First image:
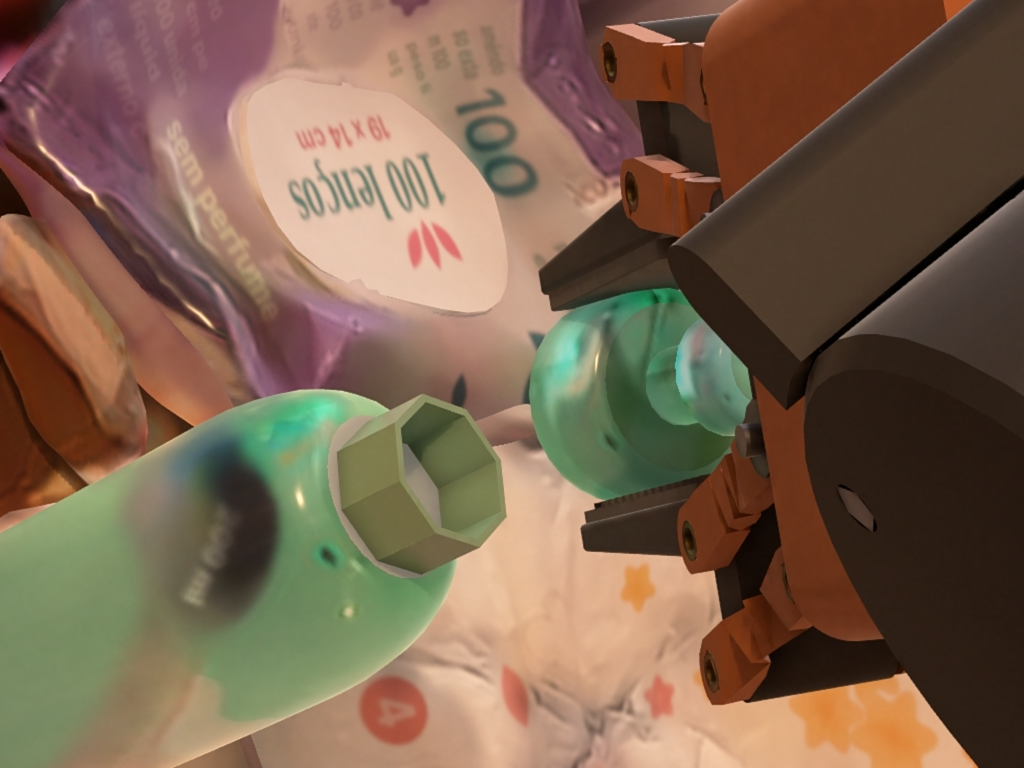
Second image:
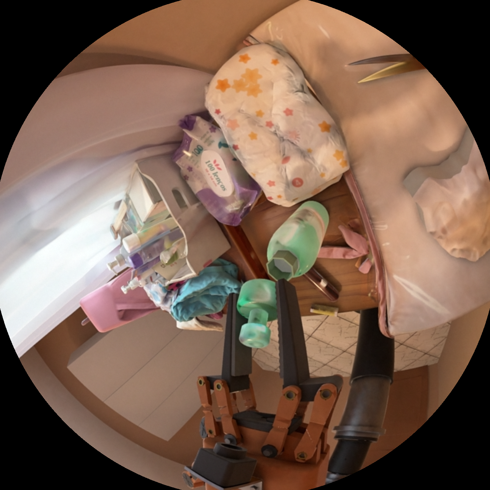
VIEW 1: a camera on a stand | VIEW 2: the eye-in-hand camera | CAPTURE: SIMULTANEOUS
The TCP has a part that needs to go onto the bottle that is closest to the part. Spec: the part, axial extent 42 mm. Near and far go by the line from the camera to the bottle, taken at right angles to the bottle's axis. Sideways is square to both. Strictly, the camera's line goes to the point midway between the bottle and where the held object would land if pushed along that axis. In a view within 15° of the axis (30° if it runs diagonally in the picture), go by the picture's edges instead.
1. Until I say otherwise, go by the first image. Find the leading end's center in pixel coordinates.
[612, 402]

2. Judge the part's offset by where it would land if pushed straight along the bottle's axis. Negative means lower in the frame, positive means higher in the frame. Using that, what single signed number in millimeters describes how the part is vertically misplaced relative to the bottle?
-1.6 mm

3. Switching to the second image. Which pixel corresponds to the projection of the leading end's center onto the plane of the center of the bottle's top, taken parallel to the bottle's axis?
[280, 268]

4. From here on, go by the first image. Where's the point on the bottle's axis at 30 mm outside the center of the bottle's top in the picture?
[580, 407]

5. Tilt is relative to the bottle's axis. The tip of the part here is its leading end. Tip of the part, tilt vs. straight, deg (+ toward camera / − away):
-20°

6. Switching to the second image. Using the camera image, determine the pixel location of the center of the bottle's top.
[279, 270]

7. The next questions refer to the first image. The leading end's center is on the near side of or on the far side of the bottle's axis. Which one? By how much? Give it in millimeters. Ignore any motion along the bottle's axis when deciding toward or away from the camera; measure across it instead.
Far side, 1.5 mm

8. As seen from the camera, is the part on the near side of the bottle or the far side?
far

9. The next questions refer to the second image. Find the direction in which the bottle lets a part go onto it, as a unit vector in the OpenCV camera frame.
[0.52, -0.43, 0.74]

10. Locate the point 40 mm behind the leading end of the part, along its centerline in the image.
[254, 341]

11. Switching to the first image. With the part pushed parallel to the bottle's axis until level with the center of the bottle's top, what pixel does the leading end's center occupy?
[460, 476]

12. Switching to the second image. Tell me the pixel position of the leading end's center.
[262, 292]

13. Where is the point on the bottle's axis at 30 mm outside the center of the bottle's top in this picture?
[265, 290]

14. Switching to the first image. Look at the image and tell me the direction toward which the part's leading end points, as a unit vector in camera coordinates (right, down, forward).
[-0.54, 0.14, 0.83]

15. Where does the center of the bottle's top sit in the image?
[451, 469]

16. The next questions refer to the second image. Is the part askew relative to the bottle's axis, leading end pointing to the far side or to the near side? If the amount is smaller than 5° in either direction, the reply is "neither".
neither
